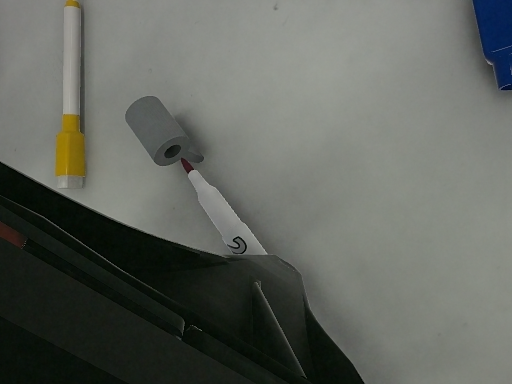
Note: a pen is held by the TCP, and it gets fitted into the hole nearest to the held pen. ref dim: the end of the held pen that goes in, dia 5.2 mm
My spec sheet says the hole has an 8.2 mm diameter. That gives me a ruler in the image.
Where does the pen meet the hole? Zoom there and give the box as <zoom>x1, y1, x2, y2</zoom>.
<zoom>120, 90, 230, 200</zoom>
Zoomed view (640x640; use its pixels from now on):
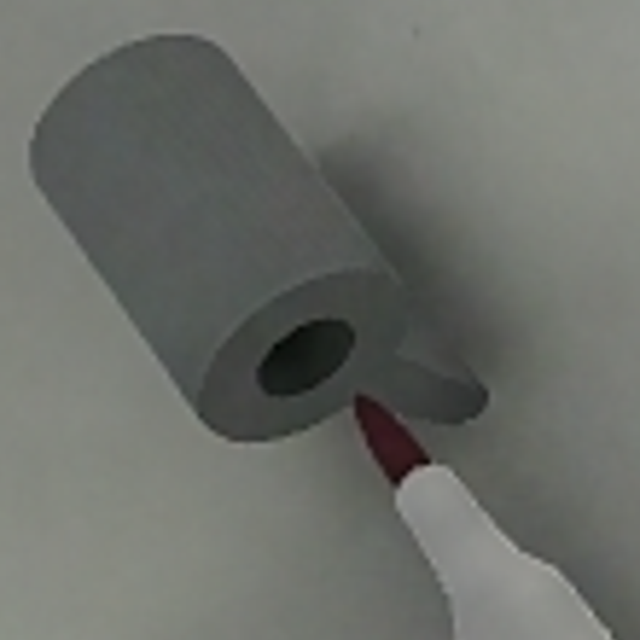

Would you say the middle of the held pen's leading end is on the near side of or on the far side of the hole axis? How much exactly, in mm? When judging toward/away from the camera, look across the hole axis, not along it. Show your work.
Leading end at (355, 393), hole at (306, 358)
Gap along the axis ≈ 8.1 mm
Pushed straight in, it lands at (298, 315)
Its miss has a component of 38.9 px to the near side
Scale that way ≈ 7.55 px/mm
Offset = 38.9 / 7.55 = 5.2 mm
=> Near side, 5.2 mm

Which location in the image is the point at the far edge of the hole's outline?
(323, 382)

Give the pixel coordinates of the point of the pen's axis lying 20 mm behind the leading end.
(501, 597)

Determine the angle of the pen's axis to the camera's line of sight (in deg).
58°

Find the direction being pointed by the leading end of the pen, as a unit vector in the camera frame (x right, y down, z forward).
[-0.56, -0.73, 0.39]

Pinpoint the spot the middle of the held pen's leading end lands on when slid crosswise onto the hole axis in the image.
(361, 434)
